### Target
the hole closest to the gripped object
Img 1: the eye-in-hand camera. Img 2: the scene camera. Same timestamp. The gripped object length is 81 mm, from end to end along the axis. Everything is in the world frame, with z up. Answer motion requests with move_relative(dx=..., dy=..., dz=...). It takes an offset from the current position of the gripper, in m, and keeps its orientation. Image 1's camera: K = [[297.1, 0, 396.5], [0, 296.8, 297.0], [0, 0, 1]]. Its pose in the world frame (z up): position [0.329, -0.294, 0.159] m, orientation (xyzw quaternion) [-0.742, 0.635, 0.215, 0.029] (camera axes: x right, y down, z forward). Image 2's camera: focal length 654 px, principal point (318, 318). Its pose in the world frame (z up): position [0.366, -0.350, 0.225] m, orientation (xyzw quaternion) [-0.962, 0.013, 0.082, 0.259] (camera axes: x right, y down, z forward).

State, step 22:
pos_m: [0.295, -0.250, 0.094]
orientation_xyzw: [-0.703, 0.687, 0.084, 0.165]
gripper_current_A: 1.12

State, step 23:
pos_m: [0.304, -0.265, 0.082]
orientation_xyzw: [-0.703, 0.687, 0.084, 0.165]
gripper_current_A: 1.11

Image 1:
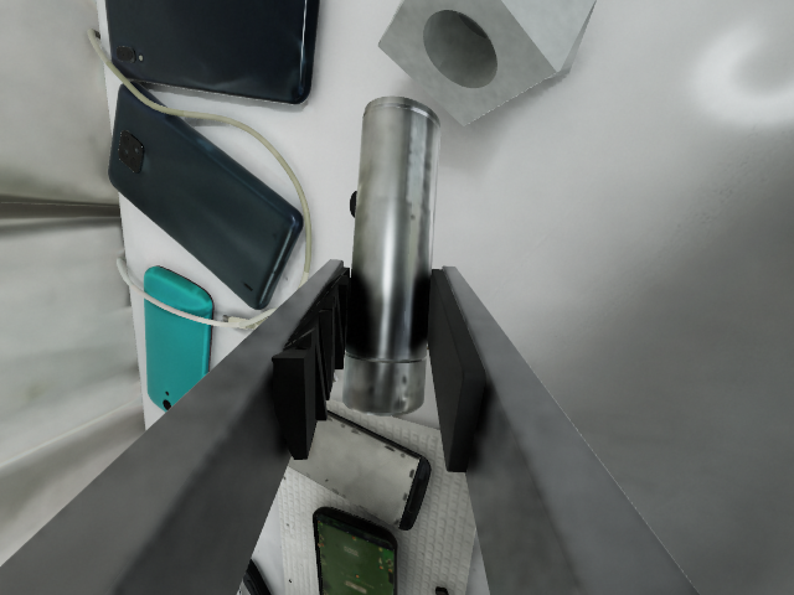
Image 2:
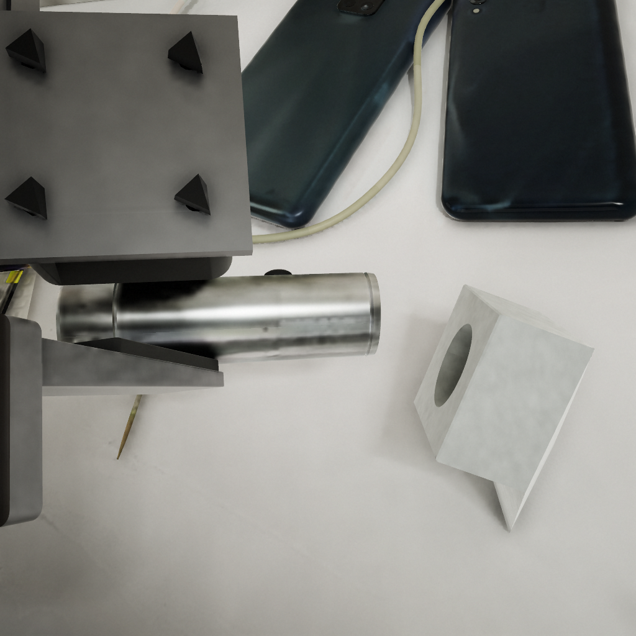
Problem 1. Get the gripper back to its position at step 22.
move_relative(dx=-0.009, dy=0.015, dz=0.012)
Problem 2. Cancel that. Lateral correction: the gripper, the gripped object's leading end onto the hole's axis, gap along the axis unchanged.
move_relative(dx=-0.002, dy=-0.005, dz=-0.002)
